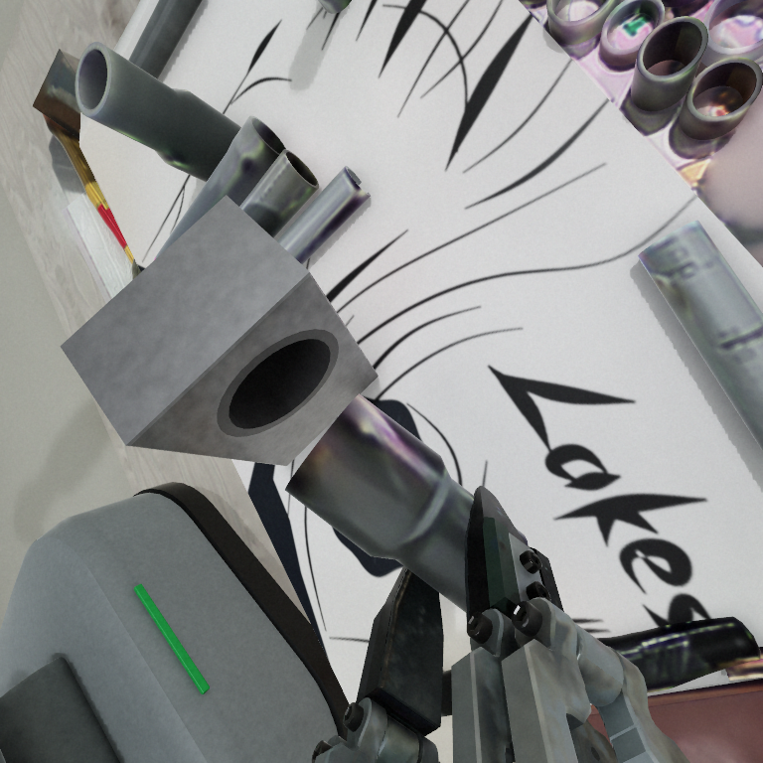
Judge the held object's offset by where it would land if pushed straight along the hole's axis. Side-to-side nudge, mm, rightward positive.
3 mm
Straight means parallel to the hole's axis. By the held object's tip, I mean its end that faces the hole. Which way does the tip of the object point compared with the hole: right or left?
Left
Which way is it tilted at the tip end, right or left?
left
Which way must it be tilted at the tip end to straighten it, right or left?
right
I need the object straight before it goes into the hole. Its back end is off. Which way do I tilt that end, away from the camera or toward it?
Toward the camera.
